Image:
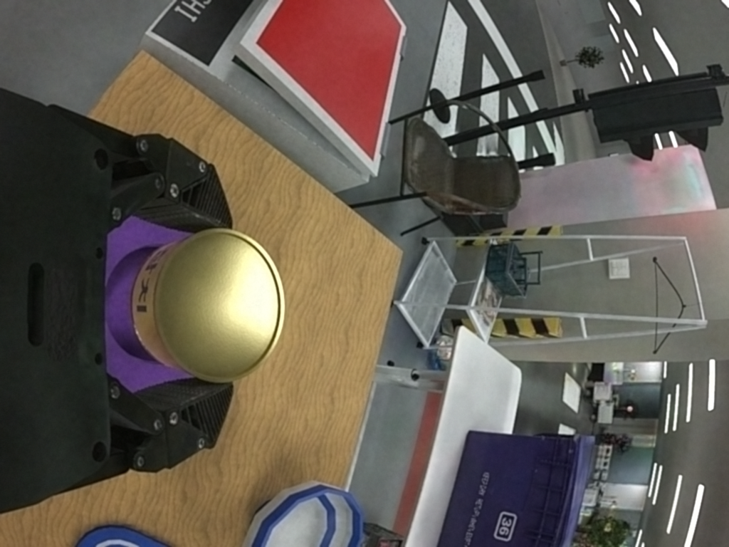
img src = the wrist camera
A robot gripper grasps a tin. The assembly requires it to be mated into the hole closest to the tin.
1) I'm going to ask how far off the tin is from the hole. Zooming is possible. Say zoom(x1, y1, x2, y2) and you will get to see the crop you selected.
zoom(70, 180, 300, 410)
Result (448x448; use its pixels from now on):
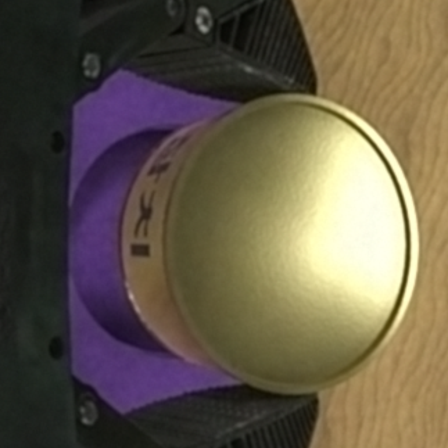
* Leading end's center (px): (235, 243)
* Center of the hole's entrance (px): (177, 241)
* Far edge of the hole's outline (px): (280, 245)
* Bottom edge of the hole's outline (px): (178, 359)
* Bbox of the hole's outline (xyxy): [65, 124, 280, 358]
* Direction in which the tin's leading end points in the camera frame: [-0.81, 0.07, 0.59]
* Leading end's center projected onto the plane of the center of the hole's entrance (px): (201, 242)
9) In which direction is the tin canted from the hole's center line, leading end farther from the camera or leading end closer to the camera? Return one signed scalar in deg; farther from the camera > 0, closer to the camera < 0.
-6
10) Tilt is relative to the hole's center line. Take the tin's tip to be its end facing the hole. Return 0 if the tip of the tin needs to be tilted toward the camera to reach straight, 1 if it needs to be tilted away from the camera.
1
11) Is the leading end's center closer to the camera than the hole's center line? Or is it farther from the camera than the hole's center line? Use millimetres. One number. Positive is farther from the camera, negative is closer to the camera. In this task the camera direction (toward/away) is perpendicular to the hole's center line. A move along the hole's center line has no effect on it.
9
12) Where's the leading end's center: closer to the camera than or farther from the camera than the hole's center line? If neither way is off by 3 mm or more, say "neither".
Farther
